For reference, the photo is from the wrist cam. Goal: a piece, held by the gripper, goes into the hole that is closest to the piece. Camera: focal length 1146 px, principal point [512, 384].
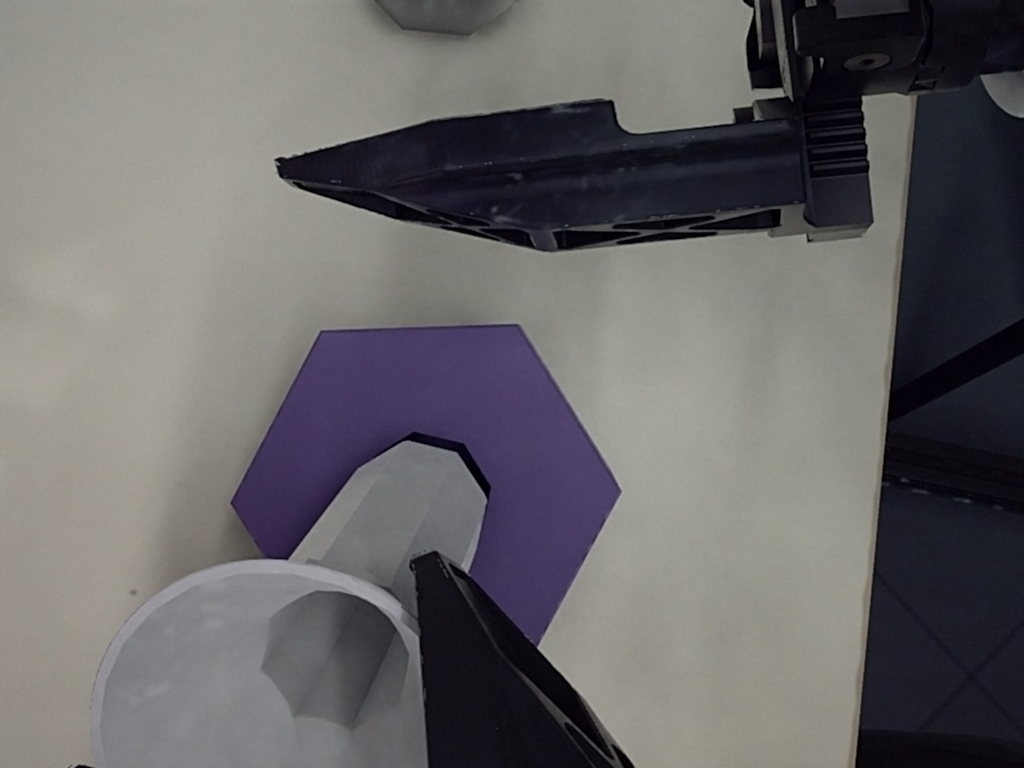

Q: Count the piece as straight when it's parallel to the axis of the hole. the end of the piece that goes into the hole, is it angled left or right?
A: right
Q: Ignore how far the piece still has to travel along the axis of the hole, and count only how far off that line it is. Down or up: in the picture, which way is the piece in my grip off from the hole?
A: up
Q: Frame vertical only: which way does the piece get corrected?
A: Toward the bottom
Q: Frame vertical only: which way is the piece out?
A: Toward the top
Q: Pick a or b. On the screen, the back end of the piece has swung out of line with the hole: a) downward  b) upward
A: a
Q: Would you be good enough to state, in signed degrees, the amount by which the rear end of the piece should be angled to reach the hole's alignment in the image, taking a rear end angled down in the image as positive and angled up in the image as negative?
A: -11°
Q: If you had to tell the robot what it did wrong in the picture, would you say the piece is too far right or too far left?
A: I'd say it's too far right.
